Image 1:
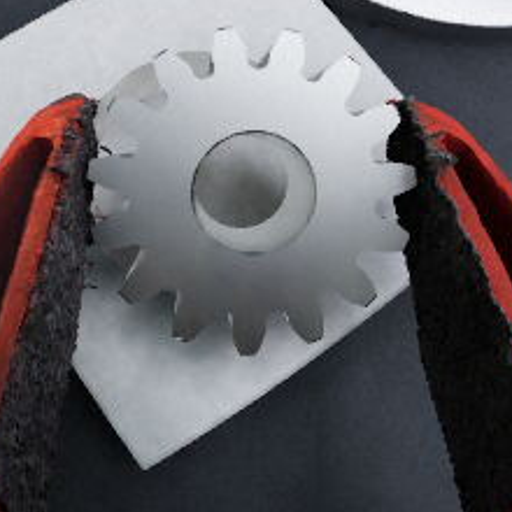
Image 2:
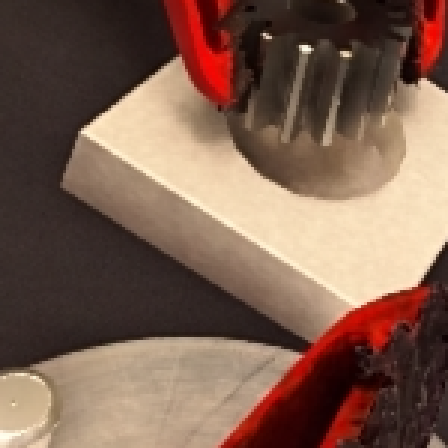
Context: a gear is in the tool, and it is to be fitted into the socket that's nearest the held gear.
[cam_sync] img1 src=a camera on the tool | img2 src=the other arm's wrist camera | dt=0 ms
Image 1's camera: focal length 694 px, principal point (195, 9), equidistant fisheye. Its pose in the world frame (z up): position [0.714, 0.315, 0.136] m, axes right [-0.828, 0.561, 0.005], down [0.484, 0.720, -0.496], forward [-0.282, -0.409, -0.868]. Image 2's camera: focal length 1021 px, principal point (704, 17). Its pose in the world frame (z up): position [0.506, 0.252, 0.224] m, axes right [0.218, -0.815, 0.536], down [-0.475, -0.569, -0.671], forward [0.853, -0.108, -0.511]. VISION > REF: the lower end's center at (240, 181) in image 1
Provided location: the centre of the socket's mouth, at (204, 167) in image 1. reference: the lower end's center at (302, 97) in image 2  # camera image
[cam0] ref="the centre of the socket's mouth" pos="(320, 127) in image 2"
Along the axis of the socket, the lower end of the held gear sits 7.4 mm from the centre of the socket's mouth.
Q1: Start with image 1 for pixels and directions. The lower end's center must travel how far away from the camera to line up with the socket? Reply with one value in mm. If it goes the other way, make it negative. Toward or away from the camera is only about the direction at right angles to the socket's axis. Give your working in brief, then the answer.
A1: Image 1: lower end at (240, 181), socket at (204, 167)
Image 2: lower end at (302, 97), socket at (320, 127)
Let g be the gap along the axis, d the offset away from image 1's camera, and s the offset to the right in image 1
s ≈ 6.3 mm
In image 1 it looks -2.0 mm out along the axis: 0.29 g + 0.95 d - 0.09 s = -2.0
In image 2 it looks 4.5 mm out along the axis: 0.68 g - 0.59 d - 0.43 s = 4.5
Solving: g = 7.3 mm, d = -3.8 mm
Final answer: +3.8
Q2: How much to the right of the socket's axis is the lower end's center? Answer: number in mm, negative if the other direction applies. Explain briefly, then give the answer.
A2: Lower end at (240, 181), socket at (204, 167)
Gap along the axis ≈ 7.4 mm
Pushed straight in, it lands at (238, 193)
Its miss has a component of 36.8 px to the right
Scale that way ≈ 5.85 px/mm
Offset = 36.8 / 5.85 = 6.3 mm
Final answer: +6.3
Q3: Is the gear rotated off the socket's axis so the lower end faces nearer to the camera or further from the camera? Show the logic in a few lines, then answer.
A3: Lower end at (240, 181)
20 mm back along its center line: (251, 190)
If it were straight, that would be at (250, 141)
The difference has a component of 45.8 px nearer to the camera
At about 7.17 px/mm, that's 45.8 / 7.17 = 6.4 mm
Its back end leans asin(6.4 / 20) = 19° that way, so its lower end points further from the camera
Final answer: Further
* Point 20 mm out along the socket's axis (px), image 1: (207, 127)
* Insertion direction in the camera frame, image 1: [-0.01, 0.50, 0.87]
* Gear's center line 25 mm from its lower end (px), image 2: (322, 9)
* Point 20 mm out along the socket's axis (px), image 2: (348, 76)
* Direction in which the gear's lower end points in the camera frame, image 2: [-0.33, 0.87, 0.36]
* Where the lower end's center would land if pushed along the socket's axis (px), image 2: (292, 116)
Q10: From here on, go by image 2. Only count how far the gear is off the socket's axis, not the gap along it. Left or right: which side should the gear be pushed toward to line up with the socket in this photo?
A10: right
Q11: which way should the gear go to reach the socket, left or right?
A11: right
